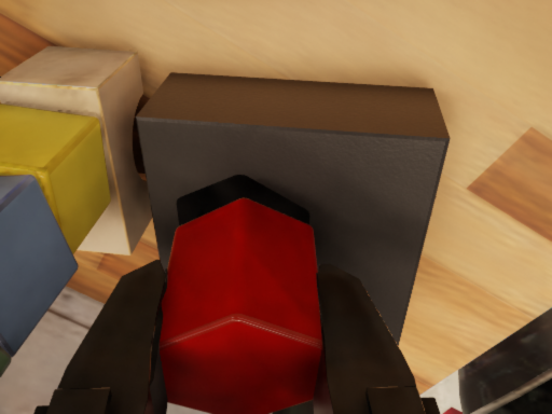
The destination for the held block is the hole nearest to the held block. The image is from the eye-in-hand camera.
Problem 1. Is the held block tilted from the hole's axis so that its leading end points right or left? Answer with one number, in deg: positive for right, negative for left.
-10.2
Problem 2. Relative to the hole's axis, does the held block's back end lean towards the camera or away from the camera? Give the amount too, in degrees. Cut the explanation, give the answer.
Away, 1.2°
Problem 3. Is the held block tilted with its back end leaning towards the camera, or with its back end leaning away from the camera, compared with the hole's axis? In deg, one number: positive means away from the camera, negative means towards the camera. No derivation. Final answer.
+1.2
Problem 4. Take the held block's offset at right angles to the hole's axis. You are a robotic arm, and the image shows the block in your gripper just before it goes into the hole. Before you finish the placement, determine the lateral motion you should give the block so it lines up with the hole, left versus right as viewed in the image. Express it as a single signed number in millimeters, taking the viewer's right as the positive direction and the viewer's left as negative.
-2.1 mm
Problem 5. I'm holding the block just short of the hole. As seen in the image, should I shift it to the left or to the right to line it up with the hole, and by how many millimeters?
To the left, 2.1 mm
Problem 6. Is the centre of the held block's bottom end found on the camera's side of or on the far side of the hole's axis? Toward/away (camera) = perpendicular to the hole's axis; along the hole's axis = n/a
Camera's side
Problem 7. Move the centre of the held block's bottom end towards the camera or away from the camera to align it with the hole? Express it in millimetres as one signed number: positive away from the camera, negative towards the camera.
+1.2
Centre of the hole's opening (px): [243, 235]
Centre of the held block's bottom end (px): [245, 253]
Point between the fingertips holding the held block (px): [241, 293]
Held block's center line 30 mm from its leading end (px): [245, 341]
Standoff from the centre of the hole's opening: 9.0 mm
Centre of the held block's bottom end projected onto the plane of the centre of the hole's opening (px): [250, 233]
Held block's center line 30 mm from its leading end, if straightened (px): [224, 336]
